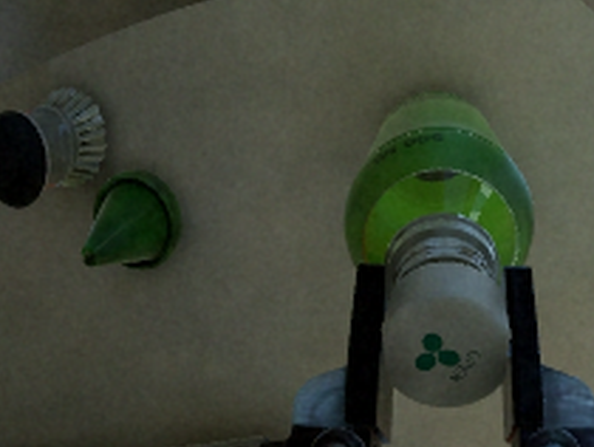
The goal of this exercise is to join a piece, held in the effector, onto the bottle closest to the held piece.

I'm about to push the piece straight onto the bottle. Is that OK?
No. Swing the piece's rear end 3° to the right, pivoting on its leading end. Move the piece 2 mm nearer to the camera. Then guide it straight on.

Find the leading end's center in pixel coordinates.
[446, 317]

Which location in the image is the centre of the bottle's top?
[444, 302]

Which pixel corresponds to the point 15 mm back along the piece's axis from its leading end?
[445, 350]

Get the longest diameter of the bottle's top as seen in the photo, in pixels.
101 px

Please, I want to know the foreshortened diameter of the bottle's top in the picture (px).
88 px

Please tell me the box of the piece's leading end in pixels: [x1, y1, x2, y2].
[385, 260, 508, 368]

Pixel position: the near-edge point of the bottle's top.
[440, 255]

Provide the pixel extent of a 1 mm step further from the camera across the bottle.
3.6

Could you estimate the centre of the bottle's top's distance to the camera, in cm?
13.2 cm

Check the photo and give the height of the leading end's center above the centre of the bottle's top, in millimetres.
4 mm

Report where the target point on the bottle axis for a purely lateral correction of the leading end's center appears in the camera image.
[444, 309]

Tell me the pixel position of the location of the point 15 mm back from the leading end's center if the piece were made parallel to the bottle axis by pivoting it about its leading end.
[449, 351]

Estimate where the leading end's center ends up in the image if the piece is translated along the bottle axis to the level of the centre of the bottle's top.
[446, 310]

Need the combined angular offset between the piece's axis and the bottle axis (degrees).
3°
